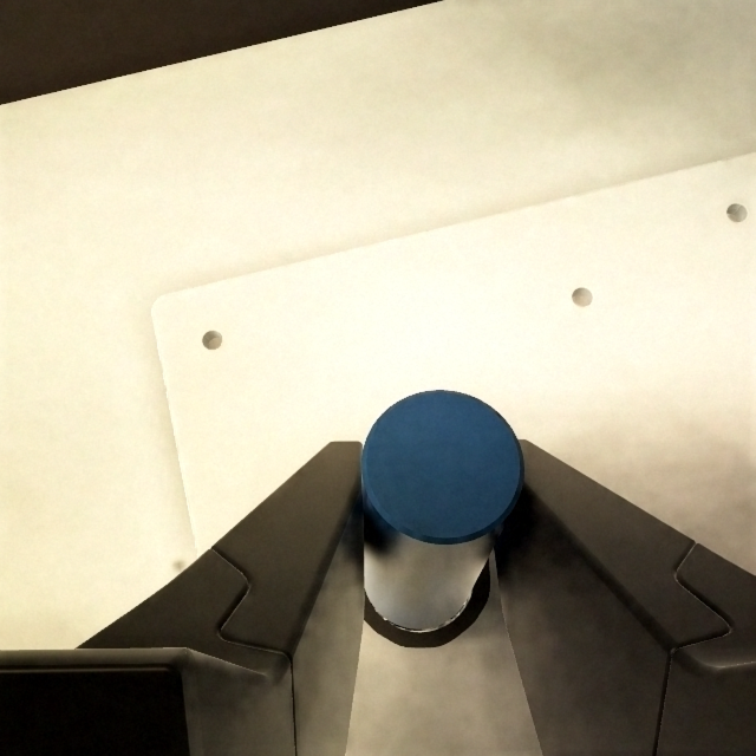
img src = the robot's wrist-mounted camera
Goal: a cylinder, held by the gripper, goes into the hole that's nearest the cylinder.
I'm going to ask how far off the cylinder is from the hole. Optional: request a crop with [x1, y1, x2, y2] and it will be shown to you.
[260, 390, 550, 680]
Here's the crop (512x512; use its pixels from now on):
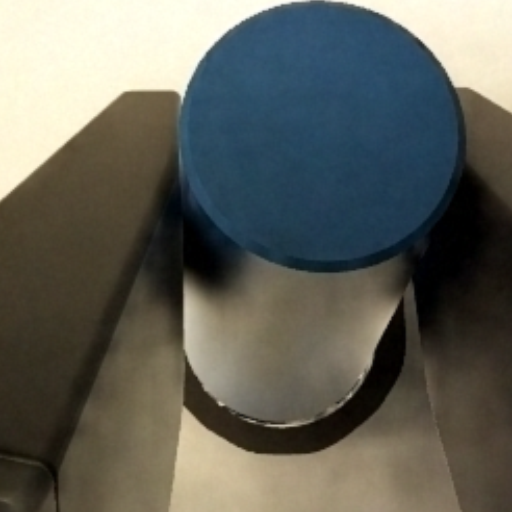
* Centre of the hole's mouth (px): (280, 325)
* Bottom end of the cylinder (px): (277, 324)
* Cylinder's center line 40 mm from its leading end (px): (311, 178)
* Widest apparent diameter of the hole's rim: 201 px
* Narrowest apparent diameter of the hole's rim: 194 px
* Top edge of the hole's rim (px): (279, 226)
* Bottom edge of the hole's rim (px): (281, 428)
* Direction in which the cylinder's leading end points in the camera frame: [-0.01, 0.42, 0.91]
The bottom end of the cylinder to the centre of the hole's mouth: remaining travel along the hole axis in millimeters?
Hard to tell from nearly end-on: about 1 to 17 mm. A side view would help.
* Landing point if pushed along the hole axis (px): (277, 326)
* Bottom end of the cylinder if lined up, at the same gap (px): (280, 323)
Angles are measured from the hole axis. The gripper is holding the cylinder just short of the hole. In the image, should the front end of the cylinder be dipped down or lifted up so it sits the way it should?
up
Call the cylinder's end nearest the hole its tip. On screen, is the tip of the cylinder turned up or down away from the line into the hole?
down
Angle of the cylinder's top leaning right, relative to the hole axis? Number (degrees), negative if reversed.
+3
